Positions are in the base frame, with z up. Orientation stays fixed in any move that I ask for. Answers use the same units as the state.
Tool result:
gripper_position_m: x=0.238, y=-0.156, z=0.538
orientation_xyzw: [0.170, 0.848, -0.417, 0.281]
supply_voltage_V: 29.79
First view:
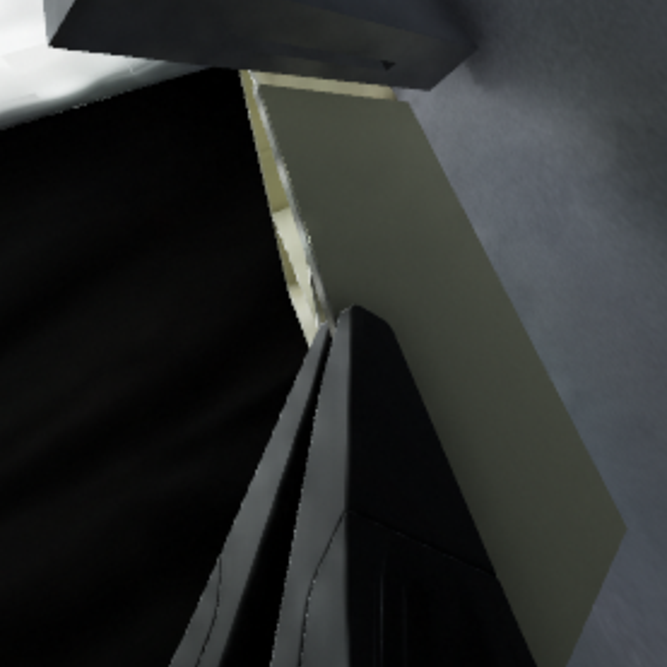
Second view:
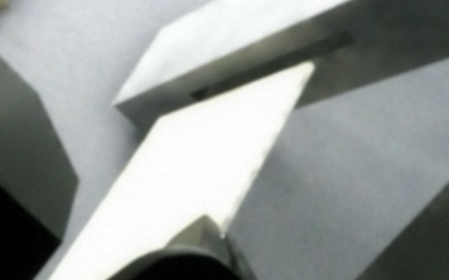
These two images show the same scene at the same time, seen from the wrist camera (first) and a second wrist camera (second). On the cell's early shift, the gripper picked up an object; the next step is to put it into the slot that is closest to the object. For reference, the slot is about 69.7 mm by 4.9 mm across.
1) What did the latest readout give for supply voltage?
29.79 V
